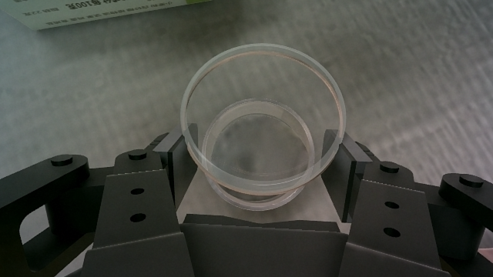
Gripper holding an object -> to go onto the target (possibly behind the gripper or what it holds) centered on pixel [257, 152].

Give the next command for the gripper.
Tilt the object's rear end 15 deg down in the image, pivoting on its lower end. Shift the object 2 mm left and 11 mm down in the image. Then slide it straight on.
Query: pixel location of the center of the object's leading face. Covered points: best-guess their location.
(262, 116)
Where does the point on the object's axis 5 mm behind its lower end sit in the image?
(262, 110)
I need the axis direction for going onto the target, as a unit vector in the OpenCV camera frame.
[0.03, 0.14, 0.99]
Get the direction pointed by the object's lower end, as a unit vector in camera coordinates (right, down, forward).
[0.02, 0.40, 0.92]
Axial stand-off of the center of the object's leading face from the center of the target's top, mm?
Can't tell exactly from nearly end-on: about 34 to 50 mm. A side view would settle it.
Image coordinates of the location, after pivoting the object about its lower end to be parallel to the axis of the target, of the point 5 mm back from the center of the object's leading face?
(262, 113)
